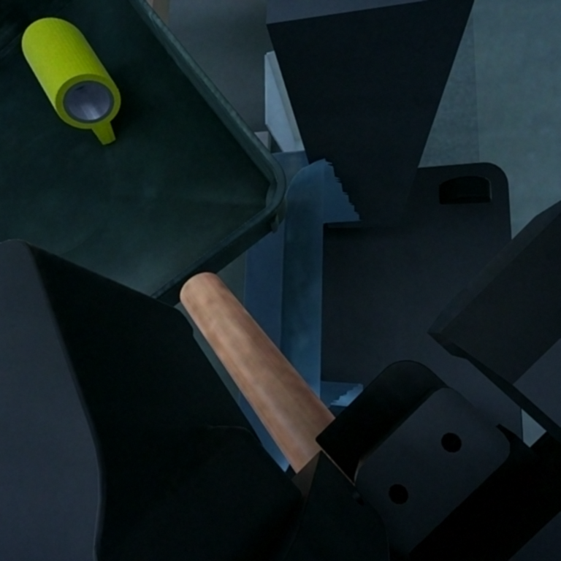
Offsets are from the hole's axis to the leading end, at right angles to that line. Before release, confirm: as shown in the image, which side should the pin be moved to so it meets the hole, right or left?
Right
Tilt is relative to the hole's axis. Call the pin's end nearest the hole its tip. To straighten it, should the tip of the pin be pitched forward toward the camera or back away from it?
The tip should be pitched forward toward the camera.
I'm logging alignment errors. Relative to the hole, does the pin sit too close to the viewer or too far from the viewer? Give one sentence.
It sits too far from the viewer.
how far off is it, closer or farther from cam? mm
farther, 1.5 mm
